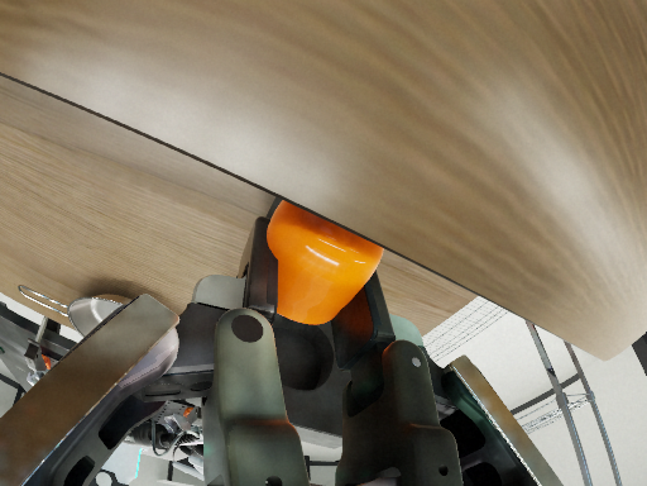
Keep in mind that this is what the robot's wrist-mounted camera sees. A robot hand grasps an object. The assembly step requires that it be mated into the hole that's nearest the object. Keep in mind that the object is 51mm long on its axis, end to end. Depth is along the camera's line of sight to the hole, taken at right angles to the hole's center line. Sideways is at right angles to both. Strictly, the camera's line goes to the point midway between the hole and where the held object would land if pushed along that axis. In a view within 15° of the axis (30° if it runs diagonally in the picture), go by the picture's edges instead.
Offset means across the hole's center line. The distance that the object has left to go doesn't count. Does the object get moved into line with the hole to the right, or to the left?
right
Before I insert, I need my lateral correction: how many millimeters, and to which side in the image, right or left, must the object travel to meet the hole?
14 mm, right
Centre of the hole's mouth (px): (294, 350)
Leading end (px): (296, 285)
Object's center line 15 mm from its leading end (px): (314, 255)
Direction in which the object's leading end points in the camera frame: [-0.42, 0.68, 0.60]
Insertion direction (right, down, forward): [-0.43, 0.68, 0.59]
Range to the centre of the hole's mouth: 13.4 cm
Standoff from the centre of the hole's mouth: 35 mm
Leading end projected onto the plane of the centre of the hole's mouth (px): (265, 334)
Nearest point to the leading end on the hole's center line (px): (332, 305)
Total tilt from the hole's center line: 0.9°
